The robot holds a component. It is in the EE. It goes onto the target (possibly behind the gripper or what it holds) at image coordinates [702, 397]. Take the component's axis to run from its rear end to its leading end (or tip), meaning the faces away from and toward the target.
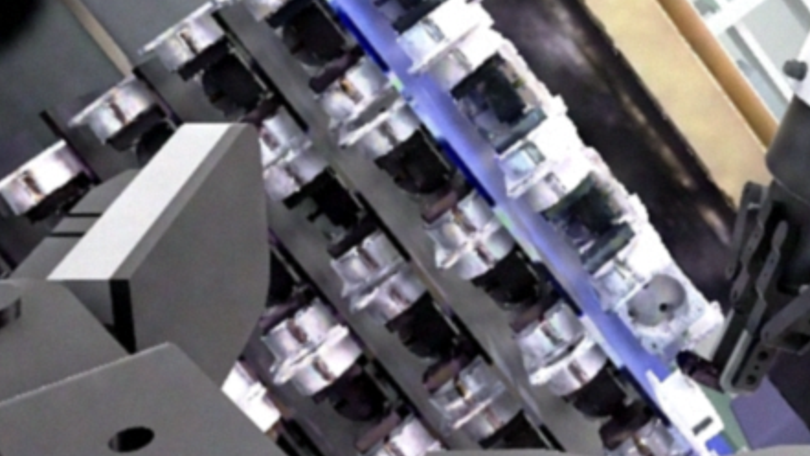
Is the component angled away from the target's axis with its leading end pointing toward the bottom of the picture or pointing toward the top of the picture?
Down
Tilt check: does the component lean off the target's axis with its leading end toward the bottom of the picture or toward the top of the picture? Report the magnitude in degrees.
13° down
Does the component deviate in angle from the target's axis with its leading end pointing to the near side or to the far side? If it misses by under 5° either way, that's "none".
Far side
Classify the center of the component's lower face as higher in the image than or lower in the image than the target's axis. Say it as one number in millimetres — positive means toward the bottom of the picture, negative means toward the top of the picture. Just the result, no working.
-10.3
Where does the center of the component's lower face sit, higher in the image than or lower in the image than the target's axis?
Higher
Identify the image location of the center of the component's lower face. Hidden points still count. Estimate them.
(699, 375)
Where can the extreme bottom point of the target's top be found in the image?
(724, 427)
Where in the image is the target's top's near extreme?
(699, 399)
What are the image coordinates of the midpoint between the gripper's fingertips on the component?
(734, 368)
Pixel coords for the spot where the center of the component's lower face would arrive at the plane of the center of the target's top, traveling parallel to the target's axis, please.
(690, 382)
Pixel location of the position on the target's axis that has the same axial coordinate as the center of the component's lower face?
(710, 390)
